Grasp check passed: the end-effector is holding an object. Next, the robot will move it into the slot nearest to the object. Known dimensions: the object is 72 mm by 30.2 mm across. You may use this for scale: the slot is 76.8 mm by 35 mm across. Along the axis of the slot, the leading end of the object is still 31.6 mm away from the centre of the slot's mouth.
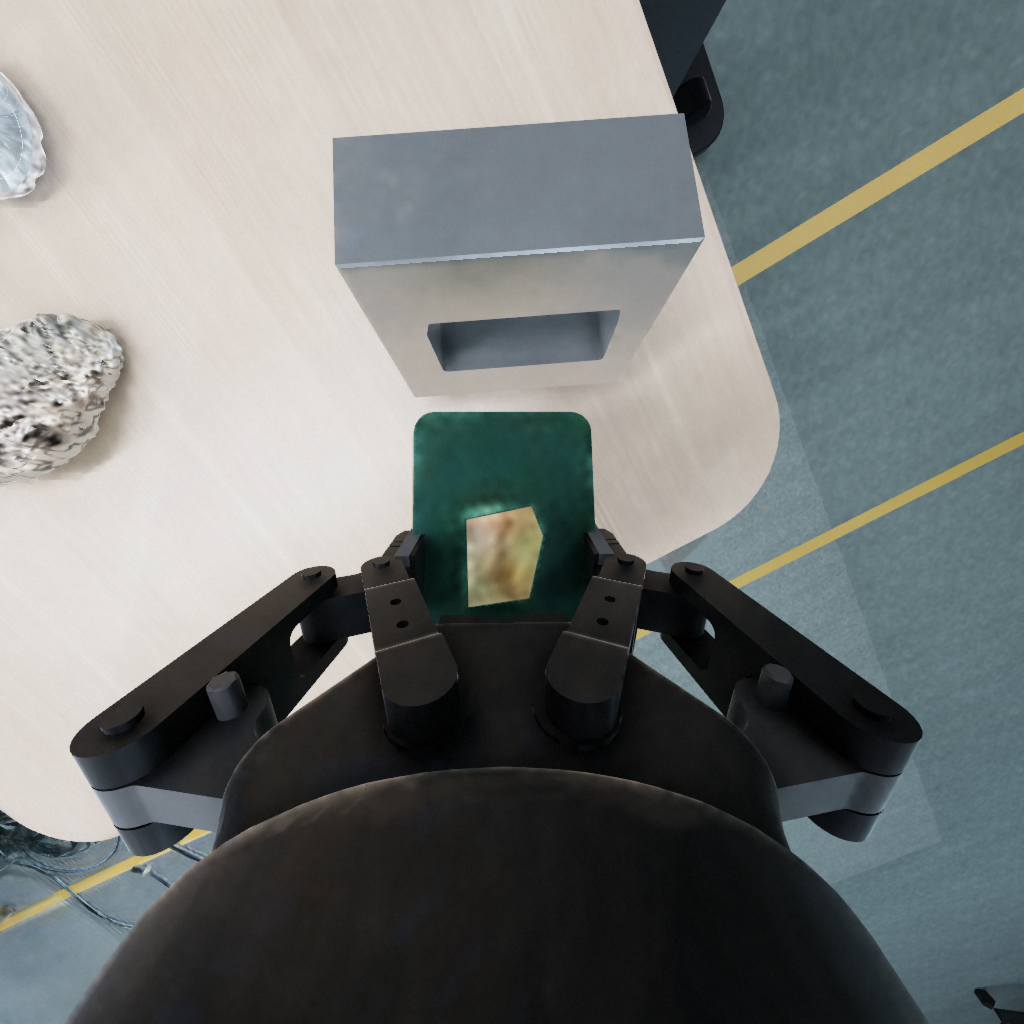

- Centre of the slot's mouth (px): x=522, y=344
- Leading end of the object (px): x=501, y=422
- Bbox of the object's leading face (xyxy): [425, 408, 574, 434]
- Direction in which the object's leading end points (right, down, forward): [-0.02, -0.99, 0.13]
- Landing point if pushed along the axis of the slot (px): x=496, y=353
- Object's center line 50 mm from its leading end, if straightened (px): x=511, y=538

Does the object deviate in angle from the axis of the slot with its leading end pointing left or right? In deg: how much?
Right, 4°

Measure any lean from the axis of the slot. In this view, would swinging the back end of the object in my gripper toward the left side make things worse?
Yes

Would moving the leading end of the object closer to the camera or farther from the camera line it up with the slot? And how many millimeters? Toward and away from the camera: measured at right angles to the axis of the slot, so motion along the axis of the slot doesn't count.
Closer, 5.2 mm
